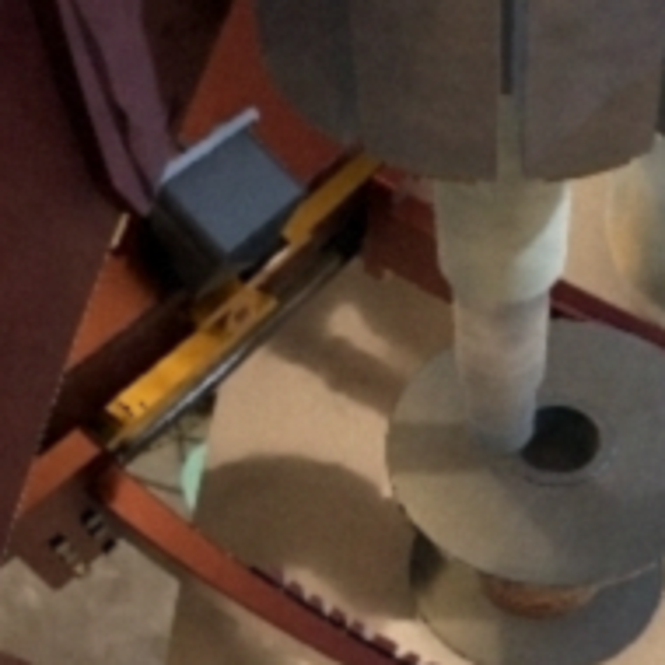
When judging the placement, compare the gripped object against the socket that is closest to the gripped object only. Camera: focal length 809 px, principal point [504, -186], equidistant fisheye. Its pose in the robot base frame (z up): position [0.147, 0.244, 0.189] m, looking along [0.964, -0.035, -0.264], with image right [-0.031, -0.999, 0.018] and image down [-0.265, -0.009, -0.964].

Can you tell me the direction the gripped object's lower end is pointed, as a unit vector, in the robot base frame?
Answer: [0.05, -0.01, -1.00]
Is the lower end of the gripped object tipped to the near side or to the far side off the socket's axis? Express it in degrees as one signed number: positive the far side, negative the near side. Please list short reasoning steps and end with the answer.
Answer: If it were straight, the gripped object would be seen about 31° from end-on
It's seen about 28° from end-on
Its top leans 31 - 28 = 3° to the near side, so its lower end points to the far side
So: 3
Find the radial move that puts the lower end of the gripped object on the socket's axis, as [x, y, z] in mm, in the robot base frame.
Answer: [1.2, -9.3, 0.0]
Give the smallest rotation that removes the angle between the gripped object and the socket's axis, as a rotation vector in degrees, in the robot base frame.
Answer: [1, 3, 0]
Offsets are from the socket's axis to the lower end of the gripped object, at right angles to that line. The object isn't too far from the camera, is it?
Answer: No, it isn't.
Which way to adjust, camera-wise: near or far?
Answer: Far.
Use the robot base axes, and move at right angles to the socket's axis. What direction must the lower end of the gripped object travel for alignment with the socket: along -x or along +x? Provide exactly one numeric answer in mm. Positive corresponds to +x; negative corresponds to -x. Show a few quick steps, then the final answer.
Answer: Move right ≈ 9.1 mm, along [-0.12, -0.99, 0.00]
Move to the far side ≈ 2.2 mm, along [0.99, -0.12, 0.00]
x: 9.1 × -0.12 + 2.2 × 0.99 = 1.1 mm
So: 1.1
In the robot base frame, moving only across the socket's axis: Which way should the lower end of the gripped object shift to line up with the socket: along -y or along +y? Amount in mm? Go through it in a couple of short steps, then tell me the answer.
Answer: Move right ≈ 9.1 mm, along [-0.12, -0.99, 0.00]
Move to the far side ≈ 2.2 mm, along [0.99, -0.12, 0.00]
y: 9.1 × -0.99 + 2.2 × -0.12 = -9.3 mm
So: -y, 9.3 mm
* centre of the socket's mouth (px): [557, 438]
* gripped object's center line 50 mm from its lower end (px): [501, 228]
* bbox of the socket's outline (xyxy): [515, 405, 600, 472]
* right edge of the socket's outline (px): [600, 439]
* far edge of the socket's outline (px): [559, 405]
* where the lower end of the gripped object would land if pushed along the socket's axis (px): [500, 445]
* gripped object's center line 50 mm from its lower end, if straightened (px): [507, 214]
